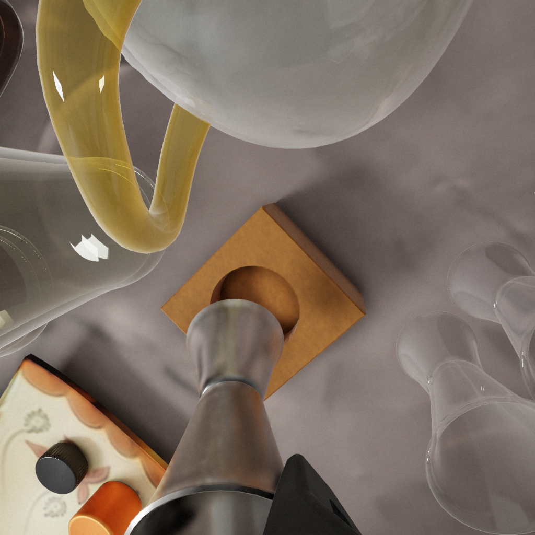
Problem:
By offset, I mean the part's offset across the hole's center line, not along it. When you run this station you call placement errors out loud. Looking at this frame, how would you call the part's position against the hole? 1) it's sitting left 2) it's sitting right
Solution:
1
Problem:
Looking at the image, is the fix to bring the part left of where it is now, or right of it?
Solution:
The fix is to bring it right.
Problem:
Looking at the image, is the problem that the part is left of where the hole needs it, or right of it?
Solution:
It's left of it.
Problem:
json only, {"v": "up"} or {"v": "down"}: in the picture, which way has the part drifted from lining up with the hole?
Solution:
{"v": "down"}
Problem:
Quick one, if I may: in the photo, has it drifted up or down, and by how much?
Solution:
Down, 3.0 mm
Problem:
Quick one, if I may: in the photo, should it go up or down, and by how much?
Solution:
Up, 3.0 mm
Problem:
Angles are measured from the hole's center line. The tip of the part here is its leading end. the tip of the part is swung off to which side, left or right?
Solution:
left
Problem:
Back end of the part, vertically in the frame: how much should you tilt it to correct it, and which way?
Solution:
12°, up
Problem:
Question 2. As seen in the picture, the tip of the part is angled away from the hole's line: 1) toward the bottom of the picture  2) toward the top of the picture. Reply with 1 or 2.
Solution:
2
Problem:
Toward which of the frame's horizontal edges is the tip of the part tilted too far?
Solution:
Toward the top edge
